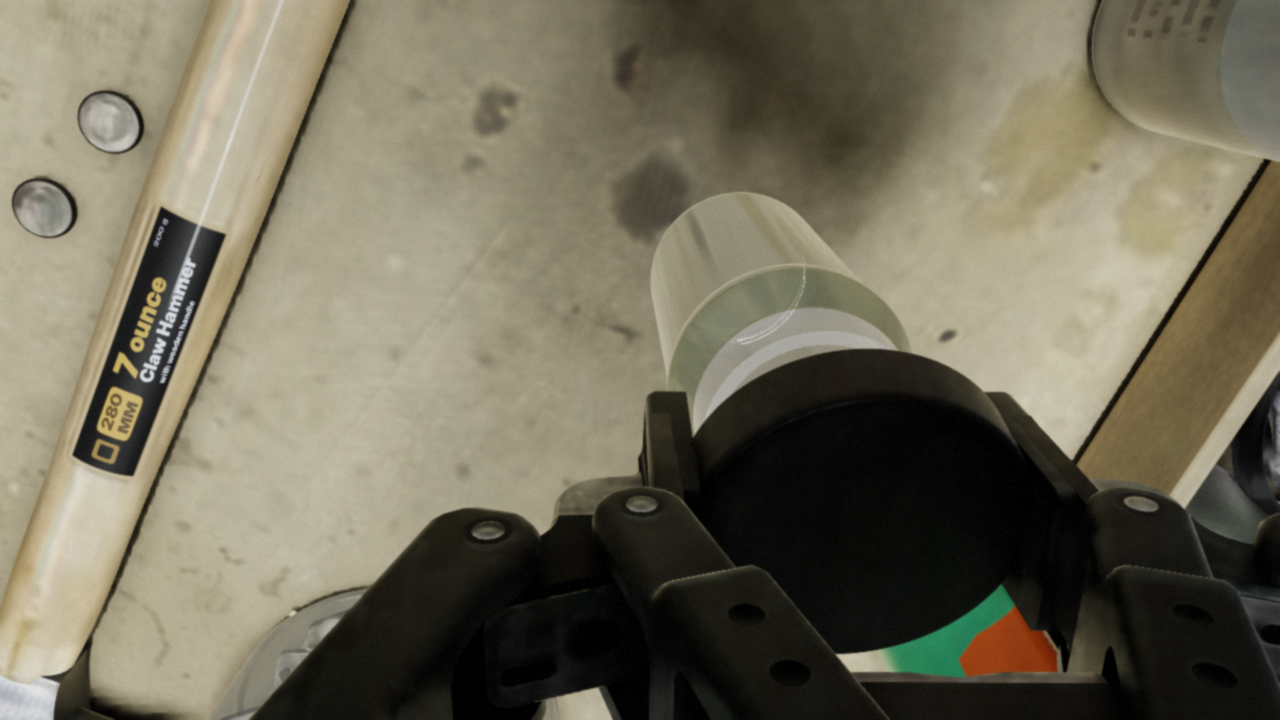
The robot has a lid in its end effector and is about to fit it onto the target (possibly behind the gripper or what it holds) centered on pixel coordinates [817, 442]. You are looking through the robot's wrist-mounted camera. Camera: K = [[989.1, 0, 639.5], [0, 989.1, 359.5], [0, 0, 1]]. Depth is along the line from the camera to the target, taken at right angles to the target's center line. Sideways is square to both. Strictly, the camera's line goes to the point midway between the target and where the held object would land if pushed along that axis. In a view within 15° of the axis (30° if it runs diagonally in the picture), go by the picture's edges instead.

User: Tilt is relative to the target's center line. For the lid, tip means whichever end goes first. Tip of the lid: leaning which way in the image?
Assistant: Right

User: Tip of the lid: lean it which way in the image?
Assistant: Left

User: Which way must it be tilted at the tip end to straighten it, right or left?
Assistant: left

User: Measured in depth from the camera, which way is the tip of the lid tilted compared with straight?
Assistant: Toward the camera

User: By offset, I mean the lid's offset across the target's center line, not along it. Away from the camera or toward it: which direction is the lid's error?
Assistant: Toward the camera.
